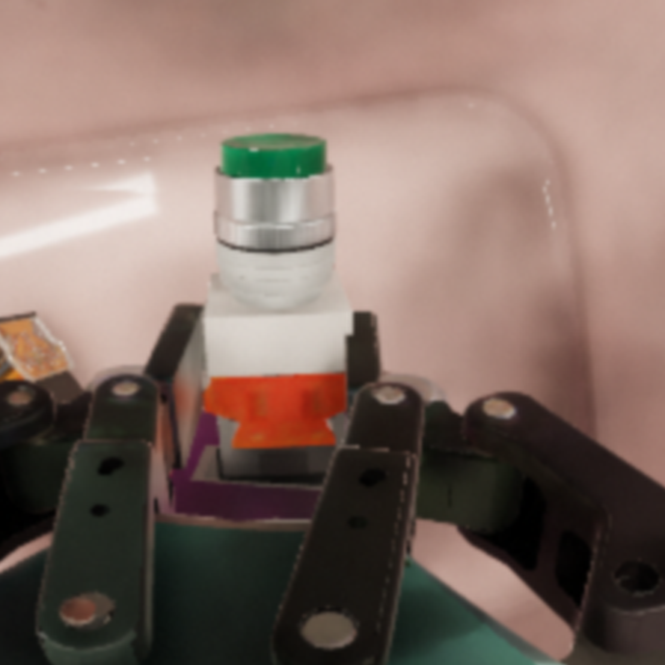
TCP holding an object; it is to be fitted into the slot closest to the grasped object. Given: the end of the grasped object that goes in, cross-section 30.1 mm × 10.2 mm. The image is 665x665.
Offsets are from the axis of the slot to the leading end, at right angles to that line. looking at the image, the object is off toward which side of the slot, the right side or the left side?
the right side
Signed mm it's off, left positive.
-1.6 mm
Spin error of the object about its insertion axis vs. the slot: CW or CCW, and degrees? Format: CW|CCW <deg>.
CCW 10
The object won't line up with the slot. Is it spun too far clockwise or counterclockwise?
It's spun 10° too far counterclockwise.
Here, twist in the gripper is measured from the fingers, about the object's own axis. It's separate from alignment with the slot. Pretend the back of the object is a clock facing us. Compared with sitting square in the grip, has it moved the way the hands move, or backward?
It has moved backward, 6°.
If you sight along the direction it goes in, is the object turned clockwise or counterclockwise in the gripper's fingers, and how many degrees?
Counterclockwise, 6 degrees
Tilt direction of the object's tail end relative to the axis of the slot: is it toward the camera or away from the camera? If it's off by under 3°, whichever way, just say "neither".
neither
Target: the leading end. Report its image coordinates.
x=283, y=463
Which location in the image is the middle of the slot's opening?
x=276, y=467
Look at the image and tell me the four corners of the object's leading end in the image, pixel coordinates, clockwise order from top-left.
x=223, y=454, x=340, y=449, x=345, y=471, x=222, y=476
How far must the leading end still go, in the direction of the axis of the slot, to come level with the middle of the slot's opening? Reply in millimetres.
1.1 mm
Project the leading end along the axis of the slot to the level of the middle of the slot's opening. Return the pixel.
x=283, y=467
